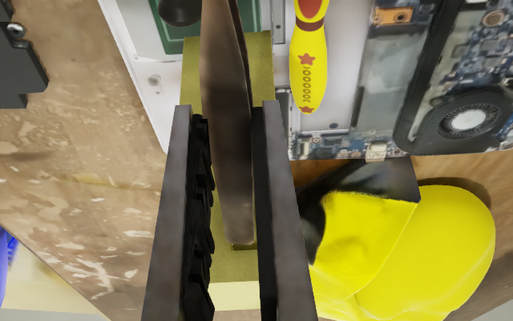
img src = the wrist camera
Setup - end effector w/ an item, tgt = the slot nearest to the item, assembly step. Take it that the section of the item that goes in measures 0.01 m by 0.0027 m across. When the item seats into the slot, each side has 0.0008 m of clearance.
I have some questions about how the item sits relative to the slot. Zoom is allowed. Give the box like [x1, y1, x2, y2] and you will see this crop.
[190, 180, 290, 280]
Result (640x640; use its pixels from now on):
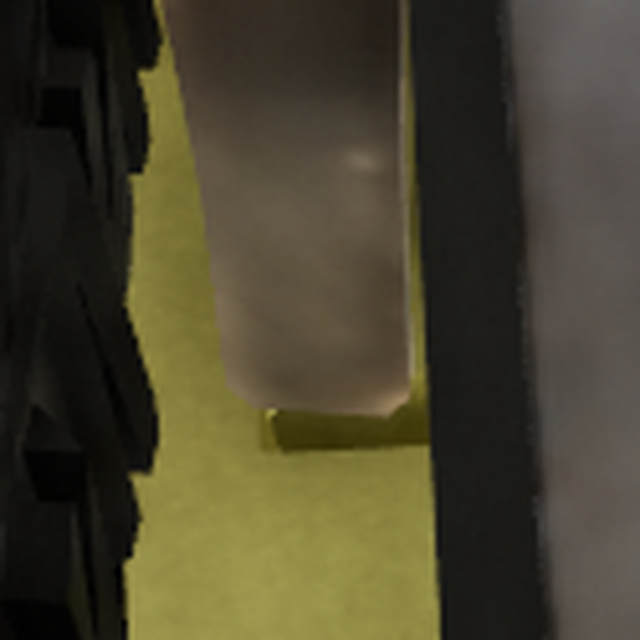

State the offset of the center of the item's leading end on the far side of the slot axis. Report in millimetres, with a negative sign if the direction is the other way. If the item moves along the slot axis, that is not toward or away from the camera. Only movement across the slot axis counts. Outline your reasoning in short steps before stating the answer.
Leading end at (321, 394), slot at (363, 412)
Gap along the axis ≈ 1.5 mm
Pushed straight in, it lands at (323, 404)
Its miss has a component of 16.8 px further from the camera
Scale that way ≈ 17.24 px/mm
Offset = 16.8 / 17.24 = 1.0 mm
=> 1.0

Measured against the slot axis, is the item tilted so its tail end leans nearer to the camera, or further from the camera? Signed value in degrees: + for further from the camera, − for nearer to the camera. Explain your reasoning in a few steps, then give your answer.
If it were straight, the item would be seen about 22° from end-on
It's seen about 28° from end-on
Its tail end leans 28 - 22 = 6° further from the camera, so its leading end points nearer to the camera
=> 6

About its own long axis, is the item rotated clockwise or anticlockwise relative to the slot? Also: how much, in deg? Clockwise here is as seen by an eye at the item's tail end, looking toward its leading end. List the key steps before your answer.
Across its leading end, its midline runs from (238, 388) to (404, 400)
Matched to the slot, that would run from (237, 397) to (404, 392)
So it's rolled about 7° clockwise
=> 7° clockwise

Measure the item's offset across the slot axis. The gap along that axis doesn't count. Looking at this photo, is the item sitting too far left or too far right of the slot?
It's sitting too far left.

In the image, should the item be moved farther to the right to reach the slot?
Yes

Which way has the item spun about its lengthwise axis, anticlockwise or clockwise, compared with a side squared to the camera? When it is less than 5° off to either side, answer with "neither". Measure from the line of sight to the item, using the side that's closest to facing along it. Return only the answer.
clockwise

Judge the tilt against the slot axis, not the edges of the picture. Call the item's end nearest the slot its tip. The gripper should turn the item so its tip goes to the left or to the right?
So the tip goes to the right.
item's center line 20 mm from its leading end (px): (303, 200)
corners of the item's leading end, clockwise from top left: (240, 370), (406, 382), (402, 419), (235, 407)
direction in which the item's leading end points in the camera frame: [0.02, 0.62, 0.79]
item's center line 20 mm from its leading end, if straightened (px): (284, 244)
